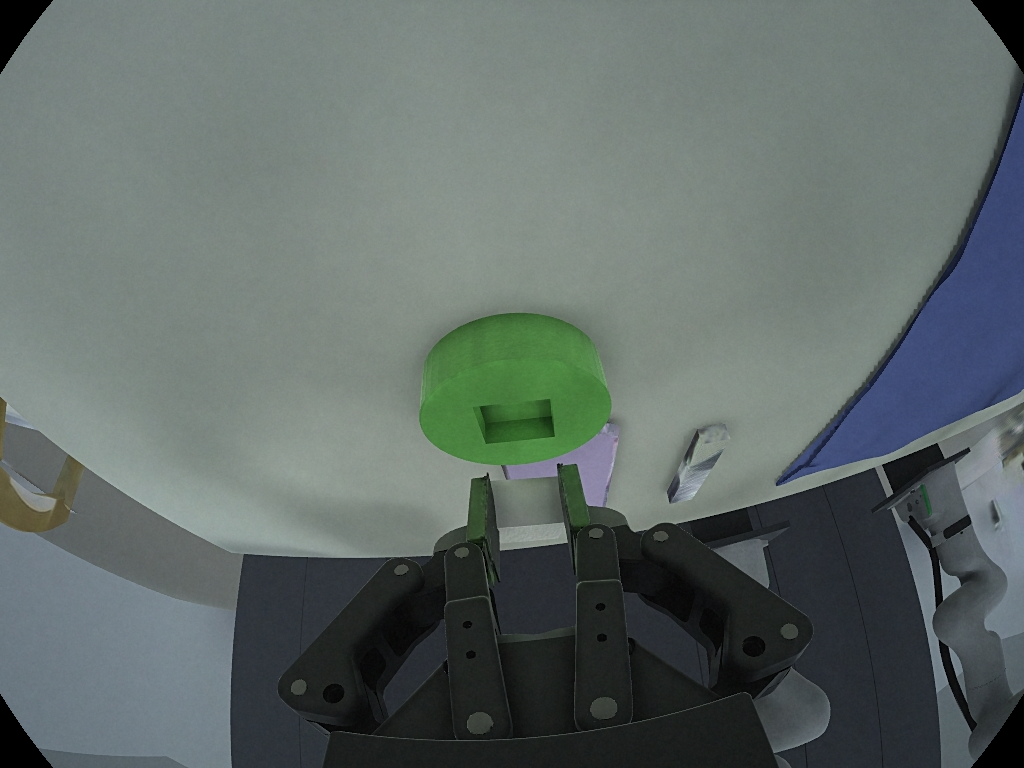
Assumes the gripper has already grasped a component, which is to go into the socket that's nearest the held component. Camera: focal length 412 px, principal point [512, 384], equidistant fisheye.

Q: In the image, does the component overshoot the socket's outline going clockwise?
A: Yes.
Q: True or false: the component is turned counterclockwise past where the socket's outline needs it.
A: False
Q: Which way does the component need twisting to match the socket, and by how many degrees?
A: Counterclockwise, 8°
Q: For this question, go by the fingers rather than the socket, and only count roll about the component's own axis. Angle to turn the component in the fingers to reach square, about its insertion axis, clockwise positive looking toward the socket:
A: -10°
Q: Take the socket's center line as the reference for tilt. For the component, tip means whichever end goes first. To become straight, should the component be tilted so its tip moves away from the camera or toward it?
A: It should be tilted so its tip moves away from the camera.
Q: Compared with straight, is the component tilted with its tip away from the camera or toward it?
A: It's tilted with its tip toward the camera.
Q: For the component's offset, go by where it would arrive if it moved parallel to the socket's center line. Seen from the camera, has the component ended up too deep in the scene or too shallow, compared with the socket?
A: Too deep
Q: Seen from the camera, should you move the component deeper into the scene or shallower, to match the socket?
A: Shallower
